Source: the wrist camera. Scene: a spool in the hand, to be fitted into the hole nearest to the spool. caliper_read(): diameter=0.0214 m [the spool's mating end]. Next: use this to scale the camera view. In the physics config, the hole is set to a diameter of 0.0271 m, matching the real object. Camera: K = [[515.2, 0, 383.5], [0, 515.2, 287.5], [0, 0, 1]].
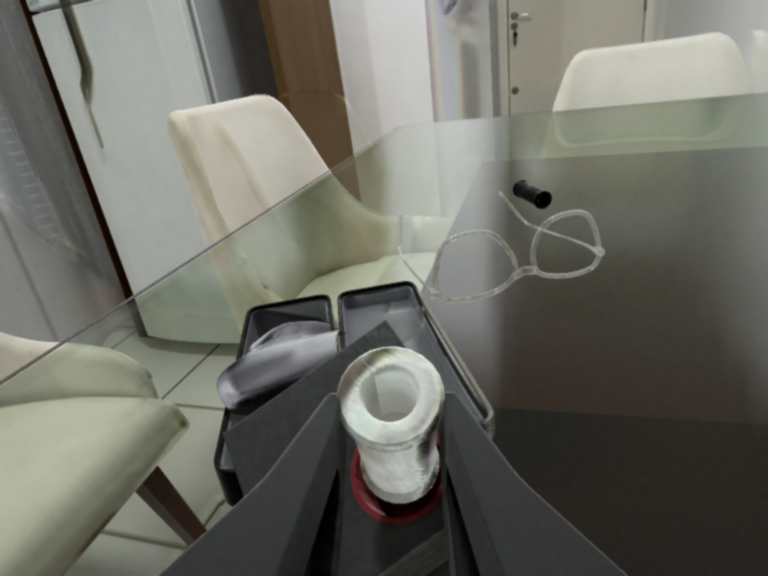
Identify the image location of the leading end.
(400, 462)
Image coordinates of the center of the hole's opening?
(398, 467)
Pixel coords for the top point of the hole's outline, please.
(397, 422)
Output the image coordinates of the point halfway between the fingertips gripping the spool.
(392, 414)
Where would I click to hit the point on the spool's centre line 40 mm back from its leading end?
(390, 411)
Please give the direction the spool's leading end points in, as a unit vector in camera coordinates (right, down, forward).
[0.08, 0.55, 0.83]
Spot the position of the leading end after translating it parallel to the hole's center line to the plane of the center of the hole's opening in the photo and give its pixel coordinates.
(409, 471)
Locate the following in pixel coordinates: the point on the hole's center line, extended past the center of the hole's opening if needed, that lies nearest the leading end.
(388, 458)
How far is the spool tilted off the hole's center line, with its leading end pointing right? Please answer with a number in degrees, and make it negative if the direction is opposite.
-14.7
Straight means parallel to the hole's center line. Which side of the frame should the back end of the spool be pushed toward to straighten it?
Left
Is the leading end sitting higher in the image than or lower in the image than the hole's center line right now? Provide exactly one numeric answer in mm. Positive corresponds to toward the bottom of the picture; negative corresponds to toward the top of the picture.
+1.5
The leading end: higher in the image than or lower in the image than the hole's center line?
lower
